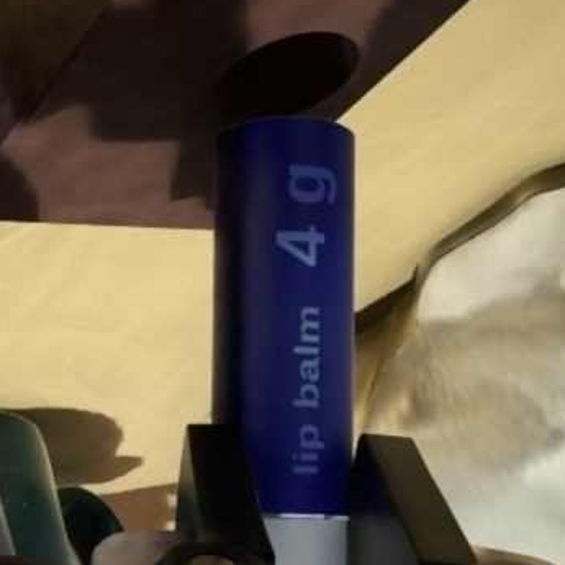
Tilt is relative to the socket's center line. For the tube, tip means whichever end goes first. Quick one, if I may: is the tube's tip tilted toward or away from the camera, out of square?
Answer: Toward

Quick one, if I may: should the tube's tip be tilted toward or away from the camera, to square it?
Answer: Away

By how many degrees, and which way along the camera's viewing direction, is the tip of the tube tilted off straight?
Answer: 7° toward the camera

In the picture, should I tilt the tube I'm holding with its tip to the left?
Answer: Yes

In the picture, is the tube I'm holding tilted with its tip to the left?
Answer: No

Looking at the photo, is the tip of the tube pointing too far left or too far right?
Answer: It's pointing too far right.

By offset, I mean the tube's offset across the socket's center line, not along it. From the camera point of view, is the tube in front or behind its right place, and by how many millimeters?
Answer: Behind, 6.0 mm

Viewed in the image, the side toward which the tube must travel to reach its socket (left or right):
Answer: Right
